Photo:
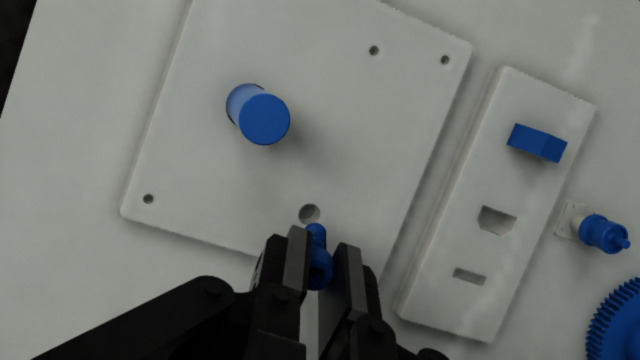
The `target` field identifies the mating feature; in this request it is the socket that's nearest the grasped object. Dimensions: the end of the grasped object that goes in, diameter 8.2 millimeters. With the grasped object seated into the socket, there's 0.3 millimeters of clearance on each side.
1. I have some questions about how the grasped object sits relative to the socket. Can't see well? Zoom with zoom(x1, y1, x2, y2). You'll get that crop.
zoom(280, 160, 390, 270)
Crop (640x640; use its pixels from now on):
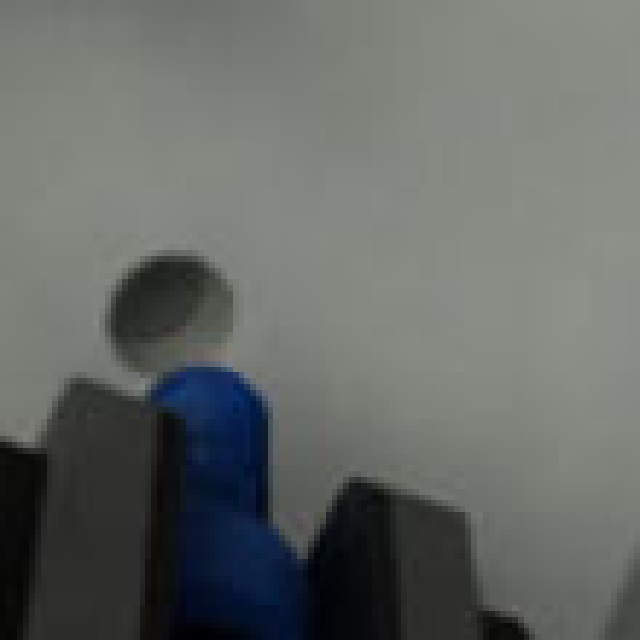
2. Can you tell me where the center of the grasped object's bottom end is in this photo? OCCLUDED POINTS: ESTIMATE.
(205,417)
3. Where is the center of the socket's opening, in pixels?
(172,318)
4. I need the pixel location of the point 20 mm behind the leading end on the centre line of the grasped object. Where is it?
(201,592)
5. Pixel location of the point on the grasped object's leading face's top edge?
(205,361)
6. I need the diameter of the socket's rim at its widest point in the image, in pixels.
129 px
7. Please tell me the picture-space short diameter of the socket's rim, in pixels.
120 px
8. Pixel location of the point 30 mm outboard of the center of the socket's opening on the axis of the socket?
(277,454)
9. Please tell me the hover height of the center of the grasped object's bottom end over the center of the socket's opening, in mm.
16.7 mm
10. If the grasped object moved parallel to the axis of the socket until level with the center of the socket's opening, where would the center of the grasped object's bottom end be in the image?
(151,344)
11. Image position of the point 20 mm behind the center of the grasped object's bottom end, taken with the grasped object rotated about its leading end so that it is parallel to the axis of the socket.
(281,520)
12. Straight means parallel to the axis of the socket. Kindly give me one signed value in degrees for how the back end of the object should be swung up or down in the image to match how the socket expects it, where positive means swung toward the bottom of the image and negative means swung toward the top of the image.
-13°
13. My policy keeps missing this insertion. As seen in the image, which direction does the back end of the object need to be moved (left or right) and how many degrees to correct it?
Right, 13 degrees
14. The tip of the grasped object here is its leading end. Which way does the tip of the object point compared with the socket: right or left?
Right
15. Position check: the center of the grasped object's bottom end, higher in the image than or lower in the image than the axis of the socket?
Lower
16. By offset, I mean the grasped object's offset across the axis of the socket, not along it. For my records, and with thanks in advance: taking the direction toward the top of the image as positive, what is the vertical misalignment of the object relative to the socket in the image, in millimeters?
-1.7 mm
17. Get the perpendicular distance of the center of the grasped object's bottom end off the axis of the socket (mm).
2.3 mm
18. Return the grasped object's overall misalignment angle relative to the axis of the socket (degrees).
19°
